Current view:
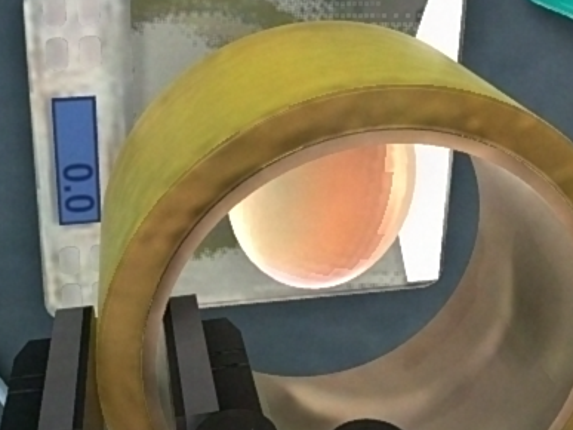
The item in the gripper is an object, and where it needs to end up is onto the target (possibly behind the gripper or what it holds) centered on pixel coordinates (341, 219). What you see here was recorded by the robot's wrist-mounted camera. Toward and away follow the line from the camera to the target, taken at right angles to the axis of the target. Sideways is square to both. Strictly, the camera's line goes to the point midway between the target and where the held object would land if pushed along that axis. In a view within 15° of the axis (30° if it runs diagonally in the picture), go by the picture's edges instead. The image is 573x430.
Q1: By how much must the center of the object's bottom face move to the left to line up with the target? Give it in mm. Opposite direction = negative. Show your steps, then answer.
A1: Leading end at [316, 230], target at [341, 219]
Gap along the axis ≈ 3.7 mm
Pushed straight on, it lands at [313, 224]
Its miss has a component of 26.5 px to the left
Scale that way ≈ 4.12 px/mm
Offset = 26.5 / 4.12 = 6.4 mm
Answer: -6.4
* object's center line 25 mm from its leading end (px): [342, 281]
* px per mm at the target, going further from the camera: 3.6
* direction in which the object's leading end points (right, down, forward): [-0.14, -0.31, 0.94]
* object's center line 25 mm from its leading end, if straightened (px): [343, 281]
